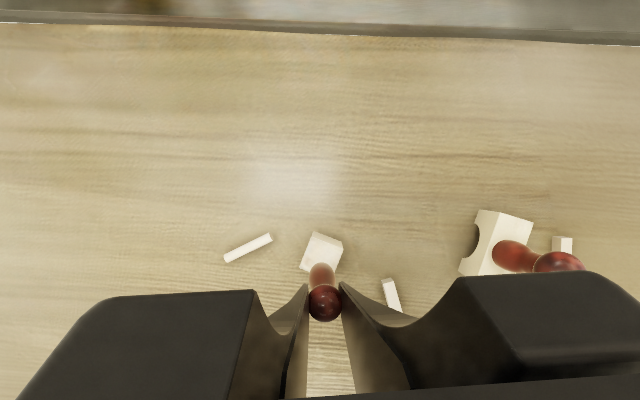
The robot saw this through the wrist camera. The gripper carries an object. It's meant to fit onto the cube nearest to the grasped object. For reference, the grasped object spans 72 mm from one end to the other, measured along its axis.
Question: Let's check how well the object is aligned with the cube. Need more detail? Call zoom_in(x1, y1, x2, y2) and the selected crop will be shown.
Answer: zoom_in(230, 200, 370, 340)
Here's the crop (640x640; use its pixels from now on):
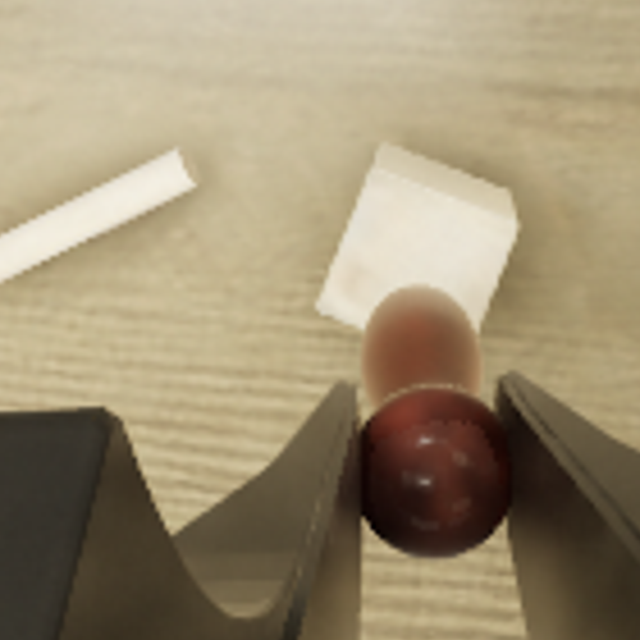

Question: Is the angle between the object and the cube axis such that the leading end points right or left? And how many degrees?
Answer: Left, 3°

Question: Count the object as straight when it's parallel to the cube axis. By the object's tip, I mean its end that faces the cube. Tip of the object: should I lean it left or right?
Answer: Right.

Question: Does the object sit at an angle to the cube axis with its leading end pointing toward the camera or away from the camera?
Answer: Away

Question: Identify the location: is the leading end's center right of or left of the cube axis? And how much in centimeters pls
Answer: Right, 0.09 cm

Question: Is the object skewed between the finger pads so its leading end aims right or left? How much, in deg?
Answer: Right, 1°

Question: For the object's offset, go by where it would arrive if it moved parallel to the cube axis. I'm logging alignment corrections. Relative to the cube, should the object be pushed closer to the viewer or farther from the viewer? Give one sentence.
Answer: It should be pushed closer to the viewer.

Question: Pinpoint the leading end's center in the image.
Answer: (418, 336)

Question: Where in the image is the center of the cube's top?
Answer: (417, 269)

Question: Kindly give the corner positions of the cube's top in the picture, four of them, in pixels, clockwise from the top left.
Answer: (372, 167), (521, 225), (462, 371), (314, 313)

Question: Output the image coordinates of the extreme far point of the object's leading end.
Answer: (415, 390)

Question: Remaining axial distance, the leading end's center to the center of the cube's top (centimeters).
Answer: Can't tell exactly at this size: roughly 1.00 to 3.20 cm. A closer look would help.

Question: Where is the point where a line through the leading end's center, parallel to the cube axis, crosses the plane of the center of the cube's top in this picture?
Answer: (420, 304)

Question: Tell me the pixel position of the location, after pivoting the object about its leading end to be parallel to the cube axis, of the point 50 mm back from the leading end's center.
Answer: (410, 474)

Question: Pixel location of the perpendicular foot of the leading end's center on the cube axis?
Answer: (415, 299)
